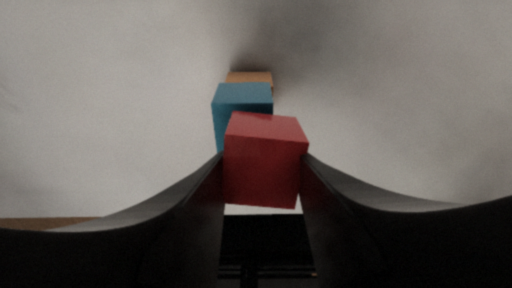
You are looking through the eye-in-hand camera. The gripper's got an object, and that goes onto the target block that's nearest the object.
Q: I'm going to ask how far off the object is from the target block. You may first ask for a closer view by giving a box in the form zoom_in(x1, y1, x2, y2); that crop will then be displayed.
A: zoom_in(180, 40, 350, 210)
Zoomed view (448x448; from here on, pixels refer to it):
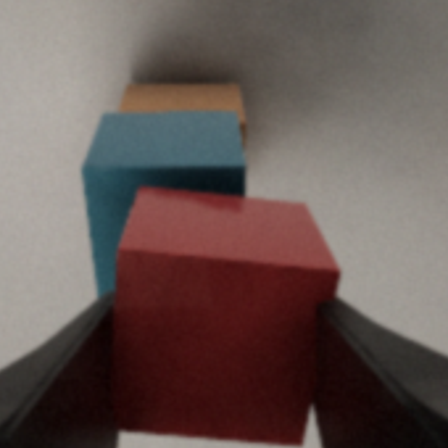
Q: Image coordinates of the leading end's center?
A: (213, 270)
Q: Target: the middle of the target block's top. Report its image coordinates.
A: (166, 238)
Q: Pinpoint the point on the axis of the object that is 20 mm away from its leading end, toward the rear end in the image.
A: (215, 307)
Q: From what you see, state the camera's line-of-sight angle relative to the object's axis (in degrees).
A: 24°
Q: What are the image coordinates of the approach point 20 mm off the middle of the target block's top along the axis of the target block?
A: (163, 282)
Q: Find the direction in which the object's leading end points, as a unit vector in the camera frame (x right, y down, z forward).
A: [0.00, -0.41, 0.91]
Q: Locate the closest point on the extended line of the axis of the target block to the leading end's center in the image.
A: (165, 257)
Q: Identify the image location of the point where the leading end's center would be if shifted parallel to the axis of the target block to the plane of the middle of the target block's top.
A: (212, 251)
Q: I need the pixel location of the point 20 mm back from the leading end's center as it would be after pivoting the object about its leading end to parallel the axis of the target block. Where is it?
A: (215, 320)
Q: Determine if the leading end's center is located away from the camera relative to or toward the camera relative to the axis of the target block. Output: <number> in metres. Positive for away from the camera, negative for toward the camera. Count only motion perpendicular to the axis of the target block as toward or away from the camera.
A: +0.004
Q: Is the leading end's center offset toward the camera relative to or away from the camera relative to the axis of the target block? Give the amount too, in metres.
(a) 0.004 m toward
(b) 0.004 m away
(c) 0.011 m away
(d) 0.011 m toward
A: b
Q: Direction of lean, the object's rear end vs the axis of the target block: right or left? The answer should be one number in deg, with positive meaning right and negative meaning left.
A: -1
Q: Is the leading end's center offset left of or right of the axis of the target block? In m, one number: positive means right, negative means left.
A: +0.012
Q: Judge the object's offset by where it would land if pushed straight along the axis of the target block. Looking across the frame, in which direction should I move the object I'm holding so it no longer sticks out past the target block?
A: To the left.
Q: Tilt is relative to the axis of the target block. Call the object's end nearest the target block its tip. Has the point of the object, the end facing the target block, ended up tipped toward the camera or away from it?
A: Away from it
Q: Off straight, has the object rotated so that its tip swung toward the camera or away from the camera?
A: Away from the camera
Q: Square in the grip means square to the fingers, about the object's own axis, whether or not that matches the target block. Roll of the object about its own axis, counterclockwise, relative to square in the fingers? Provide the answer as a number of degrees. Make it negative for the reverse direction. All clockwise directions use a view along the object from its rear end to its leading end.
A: -10
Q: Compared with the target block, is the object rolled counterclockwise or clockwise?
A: clockwise
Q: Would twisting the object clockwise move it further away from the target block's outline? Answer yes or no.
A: Yes
